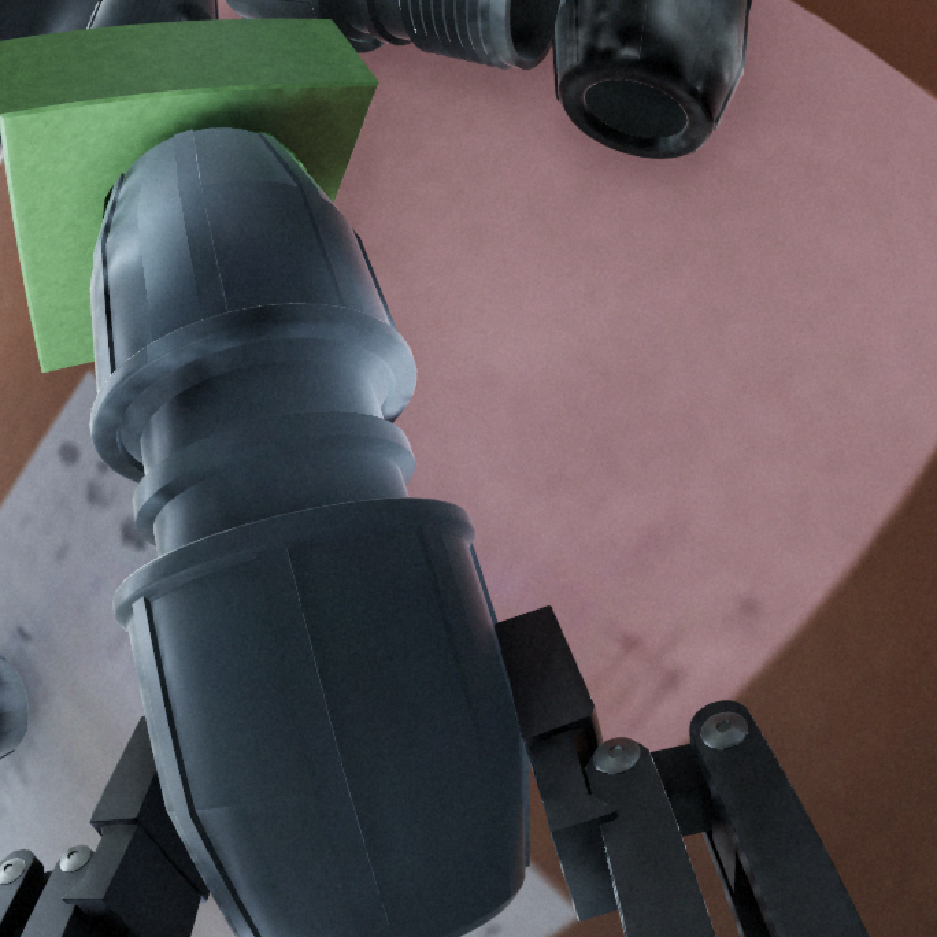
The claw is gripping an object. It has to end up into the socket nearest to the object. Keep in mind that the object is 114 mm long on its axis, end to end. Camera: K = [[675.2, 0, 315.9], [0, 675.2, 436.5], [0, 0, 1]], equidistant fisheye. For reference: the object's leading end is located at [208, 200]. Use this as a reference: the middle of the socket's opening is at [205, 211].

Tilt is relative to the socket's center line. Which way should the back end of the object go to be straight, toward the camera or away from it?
Away from the camera, by 4.9°.
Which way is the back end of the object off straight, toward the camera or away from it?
Toward the camera, by 4.9°.
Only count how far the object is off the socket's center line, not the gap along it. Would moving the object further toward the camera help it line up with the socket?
No
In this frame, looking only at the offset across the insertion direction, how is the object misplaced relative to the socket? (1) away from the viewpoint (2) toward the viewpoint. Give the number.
2
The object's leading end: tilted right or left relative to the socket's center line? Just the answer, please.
right
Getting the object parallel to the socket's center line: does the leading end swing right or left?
left
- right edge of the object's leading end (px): [301, 172]
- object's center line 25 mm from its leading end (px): [231, 306]
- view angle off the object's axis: 43.2°
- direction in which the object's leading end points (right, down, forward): [-0.24, -0.87, 0.42]
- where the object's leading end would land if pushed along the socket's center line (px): [199, 177]
